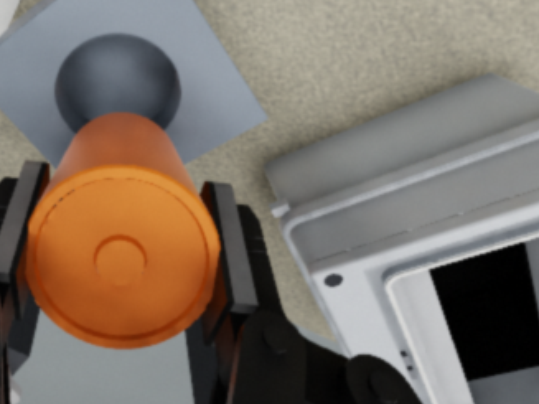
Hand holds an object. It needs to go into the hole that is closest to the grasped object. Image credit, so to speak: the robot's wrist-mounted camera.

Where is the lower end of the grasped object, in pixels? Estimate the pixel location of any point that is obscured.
[121, 167]
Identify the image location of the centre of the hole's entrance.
[117, 95]
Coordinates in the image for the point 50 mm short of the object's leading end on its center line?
[120, 212]
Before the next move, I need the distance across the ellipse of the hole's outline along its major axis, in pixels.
125 px
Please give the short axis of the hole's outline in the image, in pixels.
113 px
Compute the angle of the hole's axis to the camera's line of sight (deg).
24 degrees
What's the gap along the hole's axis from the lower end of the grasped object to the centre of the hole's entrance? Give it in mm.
9 mm
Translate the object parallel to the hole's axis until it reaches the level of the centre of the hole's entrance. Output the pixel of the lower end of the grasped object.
[121, 156]
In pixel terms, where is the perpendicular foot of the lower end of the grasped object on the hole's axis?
[116, 104]
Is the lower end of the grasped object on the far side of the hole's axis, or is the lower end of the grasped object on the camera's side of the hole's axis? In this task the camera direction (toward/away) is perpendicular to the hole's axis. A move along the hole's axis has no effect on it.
Far side
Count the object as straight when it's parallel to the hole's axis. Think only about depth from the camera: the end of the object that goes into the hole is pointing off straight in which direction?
Away from the camera
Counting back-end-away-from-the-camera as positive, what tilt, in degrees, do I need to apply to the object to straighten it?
18 degrees
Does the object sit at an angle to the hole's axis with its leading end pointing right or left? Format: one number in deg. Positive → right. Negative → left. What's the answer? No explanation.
0
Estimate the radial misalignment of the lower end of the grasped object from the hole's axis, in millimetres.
30 mm
